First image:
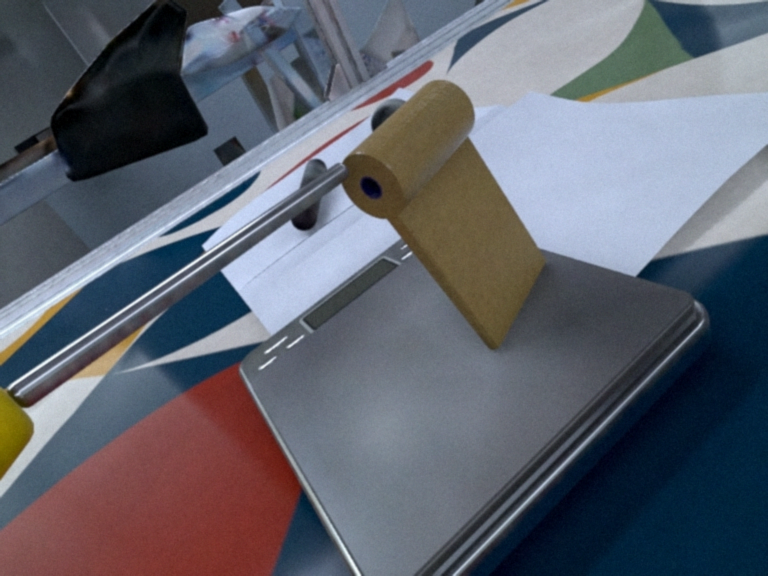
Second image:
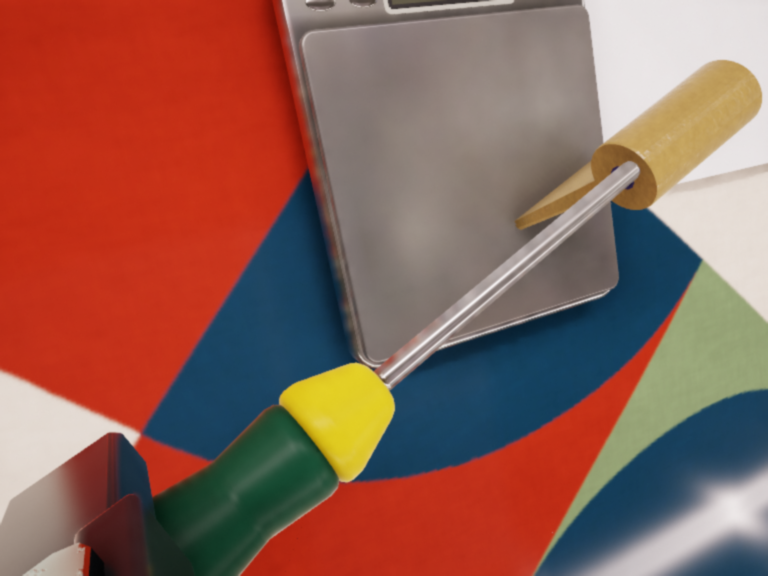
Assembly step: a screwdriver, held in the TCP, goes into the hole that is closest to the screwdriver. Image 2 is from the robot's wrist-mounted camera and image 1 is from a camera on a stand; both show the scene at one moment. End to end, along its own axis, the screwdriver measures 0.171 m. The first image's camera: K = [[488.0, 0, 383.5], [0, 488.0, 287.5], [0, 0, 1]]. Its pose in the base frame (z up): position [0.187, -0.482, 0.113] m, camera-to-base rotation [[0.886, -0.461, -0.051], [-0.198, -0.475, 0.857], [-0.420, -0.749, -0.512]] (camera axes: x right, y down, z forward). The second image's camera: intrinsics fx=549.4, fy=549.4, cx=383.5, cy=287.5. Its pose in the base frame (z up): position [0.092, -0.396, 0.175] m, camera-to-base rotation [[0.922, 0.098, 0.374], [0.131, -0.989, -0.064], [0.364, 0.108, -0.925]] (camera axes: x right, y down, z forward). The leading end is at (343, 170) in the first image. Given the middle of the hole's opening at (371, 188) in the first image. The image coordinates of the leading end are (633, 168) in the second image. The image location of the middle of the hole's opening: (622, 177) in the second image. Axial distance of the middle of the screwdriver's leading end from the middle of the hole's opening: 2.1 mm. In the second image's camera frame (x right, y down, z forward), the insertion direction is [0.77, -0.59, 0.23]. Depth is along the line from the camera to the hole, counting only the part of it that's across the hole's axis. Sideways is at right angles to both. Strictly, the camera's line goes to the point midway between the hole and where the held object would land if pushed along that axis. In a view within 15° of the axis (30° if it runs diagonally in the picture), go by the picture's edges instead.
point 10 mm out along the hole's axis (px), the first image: (347, 212)
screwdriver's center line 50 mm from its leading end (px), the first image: (160, 297)
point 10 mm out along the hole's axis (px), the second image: (593, 201)
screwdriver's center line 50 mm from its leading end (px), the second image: (476, 300)
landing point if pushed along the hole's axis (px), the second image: (639, 163)
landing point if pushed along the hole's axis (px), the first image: (348, 165)
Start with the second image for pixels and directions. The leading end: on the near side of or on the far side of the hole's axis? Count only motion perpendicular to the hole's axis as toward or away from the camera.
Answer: near side
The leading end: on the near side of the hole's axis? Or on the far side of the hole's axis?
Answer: near side
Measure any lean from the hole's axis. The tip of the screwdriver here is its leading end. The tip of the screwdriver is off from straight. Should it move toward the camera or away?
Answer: toward
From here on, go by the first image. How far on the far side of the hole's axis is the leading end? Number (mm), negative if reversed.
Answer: 0
